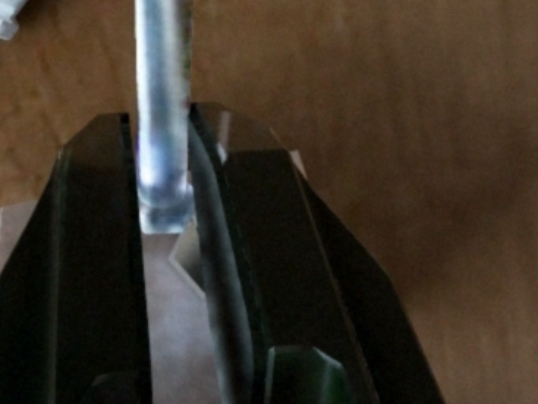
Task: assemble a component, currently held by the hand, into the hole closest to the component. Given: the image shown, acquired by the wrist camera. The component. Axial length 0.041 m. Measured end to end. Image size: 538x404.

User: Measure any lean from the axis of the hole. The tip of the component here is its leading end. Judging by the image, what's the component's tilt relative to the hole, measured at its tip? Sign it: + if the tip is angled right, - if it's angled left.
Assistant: -13°
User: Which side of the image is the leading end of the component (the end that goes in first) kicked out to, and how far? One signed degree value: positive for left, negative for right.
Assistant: 13°
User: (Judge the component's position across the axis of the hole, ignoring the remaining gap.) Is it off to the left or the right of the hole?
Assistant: left
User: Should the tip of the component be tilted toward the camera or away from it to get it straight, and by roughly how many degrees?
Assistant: Away from the camera, 7°
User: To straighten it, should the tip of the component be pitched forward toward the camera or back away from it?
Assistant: The tip should be pitched back away from the camera.
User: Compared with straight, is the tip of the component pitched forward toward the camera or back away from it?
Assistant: The tip is pitched forward toward the camera.
